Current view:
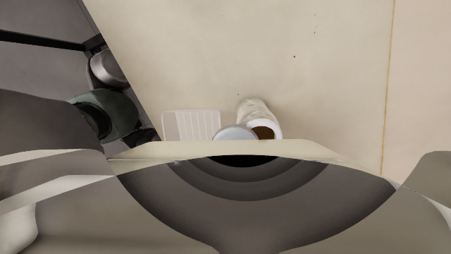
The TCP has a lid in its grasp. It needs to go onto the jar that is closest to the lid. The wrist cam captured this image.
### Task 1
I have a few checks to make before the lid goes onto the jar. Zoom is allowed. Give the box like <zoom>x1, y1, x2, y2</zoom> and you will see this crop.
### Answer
<zoom>160, 80, 310, 230</zoom>
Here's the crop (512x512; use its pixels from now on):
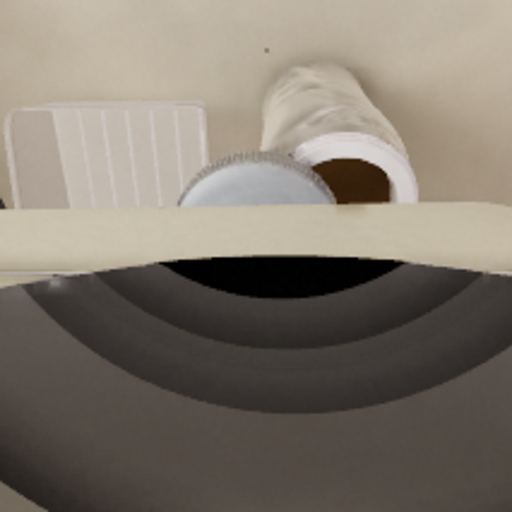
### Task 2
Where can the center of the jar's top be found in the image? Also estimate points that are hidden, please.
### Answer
(341, 209)
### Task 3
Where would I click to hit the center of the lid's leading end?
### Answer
(256, 229)
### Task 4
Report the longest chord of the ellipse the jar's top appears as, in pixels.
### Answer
148
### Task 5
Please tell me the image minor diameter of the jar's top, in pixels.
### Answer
127
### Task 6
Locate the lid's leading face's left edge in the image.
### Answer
(175, 236)
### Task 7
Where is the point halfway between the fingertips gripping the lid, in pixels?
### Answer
(254, 221)
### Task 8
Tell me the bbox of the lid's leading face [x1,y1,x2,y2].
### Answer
[174, 149, 340, 301]
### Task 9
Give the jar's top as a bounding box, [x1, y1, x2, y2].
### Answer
[269, 141, 417, 270]
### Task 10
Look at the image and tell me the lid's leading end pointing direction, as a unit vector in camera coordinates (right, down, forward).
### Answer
[0.10, -0.29, 0.95]
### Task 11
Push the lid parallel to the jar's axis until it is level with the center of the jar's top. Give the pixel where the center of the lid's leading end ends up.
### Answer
(256, 223)
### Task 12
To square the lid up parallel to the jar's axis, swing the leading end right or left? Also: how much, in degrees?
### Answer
1° right
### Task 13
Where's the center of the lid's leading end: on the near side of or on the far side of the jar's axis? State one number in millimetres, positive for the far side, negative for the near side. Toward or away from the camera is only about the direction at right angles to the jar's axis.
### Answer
3
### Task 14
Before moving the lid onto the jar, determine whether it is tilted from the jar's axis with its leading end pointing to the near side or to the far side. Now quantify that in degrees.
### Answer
5° to the far side
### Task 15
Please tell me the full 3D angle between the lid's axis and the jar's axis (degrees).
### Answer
5
